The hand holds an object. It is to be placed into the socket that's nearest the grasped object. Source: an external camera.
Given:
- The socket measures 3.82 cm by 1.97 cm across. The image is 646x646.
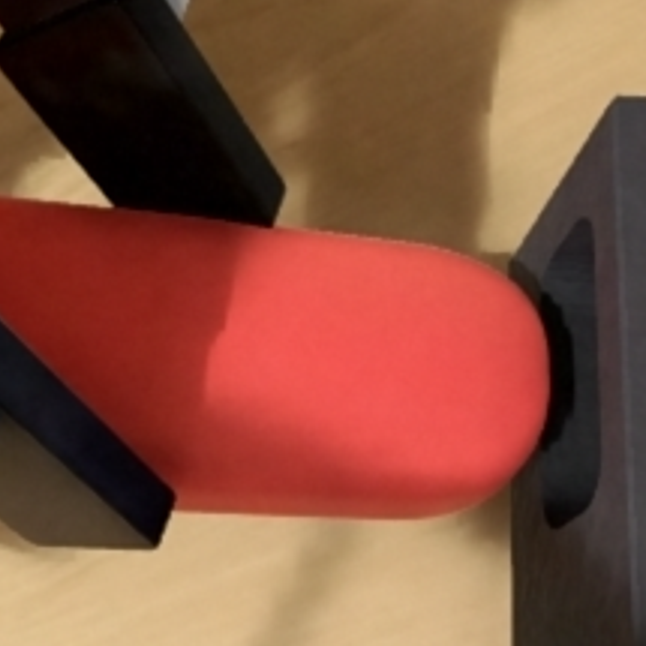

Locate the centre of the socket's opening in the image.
(567, 374)
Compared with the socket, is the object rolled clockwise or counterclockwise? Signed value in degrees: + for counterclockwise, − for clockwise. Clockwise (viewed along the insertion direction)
4.7
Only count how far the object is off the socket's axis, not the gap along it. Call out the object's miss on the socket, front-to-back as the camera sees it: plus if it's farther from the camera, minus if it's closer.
+5 mm
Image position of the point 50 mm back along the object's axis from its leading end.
(154, 361)
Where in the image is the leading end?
(534, 391)
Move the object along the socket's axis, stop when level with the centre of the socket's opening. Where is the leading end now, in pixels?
(552, 393)
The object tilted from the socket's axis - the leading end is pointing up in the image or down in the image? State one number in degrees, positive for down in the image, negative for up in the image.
0.7
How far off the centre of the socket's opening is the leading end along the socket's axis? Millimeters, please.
2 mm
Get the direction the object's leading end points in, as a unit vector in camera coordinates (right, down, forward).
[0.99, 0.09, -0.06]
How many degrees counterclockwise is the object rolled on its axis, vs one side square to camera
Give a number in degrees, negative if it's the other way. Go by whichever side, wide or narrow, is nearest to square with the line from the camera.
27.6
